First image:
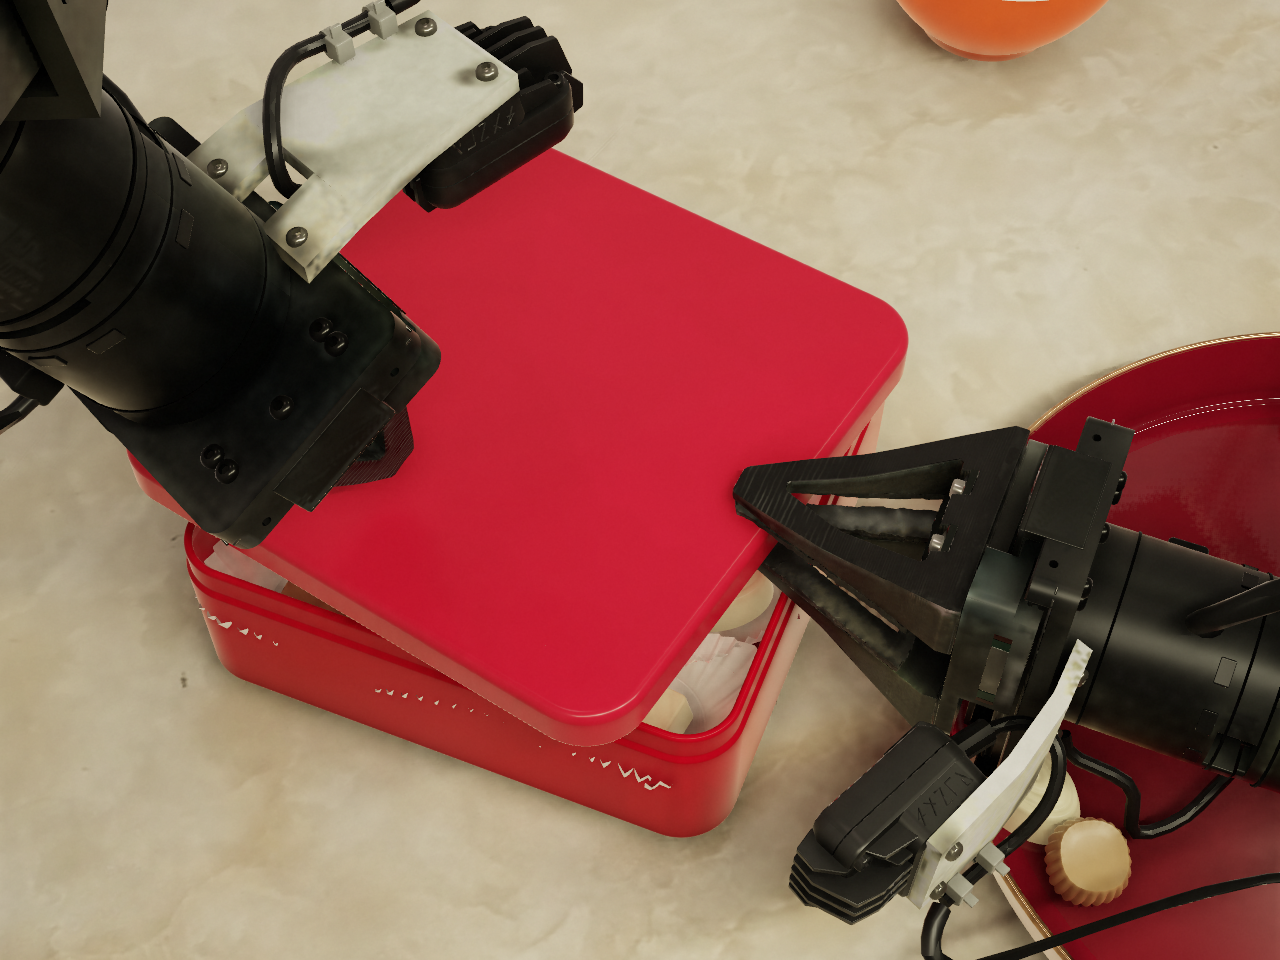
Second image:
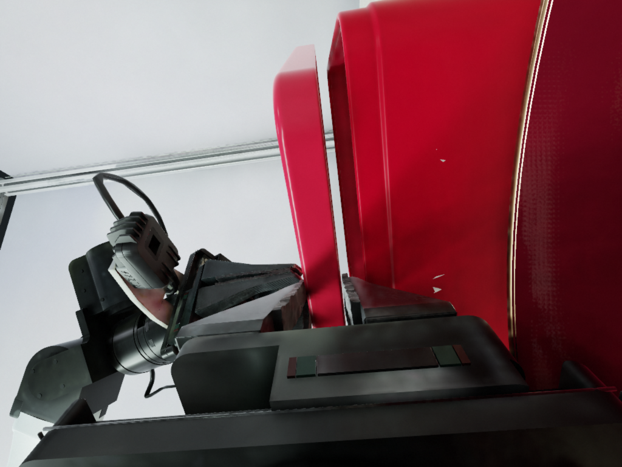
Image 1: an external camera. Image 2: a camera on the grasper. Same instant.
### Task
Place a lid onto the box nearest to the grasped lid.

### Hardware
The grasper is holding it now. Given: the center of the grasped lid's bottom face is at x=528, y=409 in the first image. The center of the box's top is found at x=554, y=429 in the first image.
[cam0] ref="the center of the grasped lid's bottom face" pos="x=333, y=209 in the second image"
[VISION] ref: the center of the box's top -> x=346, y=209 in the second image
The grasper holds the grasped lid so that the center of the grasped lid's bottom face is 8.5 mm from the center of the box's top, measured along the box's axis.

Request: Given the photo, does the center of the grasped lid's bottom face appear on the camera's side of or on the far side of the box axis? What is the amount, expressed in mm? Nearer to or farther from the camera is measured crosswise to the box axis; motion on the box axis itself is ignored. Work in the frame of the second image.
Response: 8.0 mm to the far side

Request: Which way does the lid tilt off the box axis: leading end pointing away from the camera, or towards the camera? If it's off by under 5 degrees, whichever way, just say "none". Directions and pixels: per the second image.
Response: none

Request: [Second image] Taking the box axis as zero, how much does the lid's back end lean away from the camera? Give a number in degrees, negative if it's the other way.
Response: 1

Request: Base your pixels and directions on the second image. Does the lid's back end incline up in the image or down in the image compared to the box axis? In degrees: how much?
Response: 1 degree up

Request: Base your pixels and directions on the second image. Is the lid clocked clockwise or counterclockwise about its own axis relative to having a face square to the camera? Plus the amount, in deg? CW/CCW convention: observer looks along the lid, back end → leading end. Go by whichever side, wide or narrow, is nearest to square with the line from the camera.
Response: 28 degrees clockwise

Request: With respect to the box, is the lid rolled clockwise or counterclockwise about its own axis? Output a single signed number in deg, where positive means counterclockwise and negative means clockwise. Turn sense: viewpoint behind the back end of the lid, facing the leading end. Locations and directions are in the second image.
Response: -12
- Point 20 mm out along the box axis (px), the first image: x=552, y=389
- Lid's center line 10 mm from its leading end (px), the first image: x=526, y=389
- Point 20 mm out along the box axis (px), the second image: x=315, y=212
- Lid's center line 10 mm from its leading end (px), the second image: x=317, y=211
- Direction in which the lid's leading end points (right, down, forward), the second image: [0.99, -0.11, -0.07]
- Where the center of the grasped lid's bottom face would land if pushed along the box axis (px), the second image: x=346, y=208
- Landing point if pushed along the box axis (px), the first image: x=529, y=426
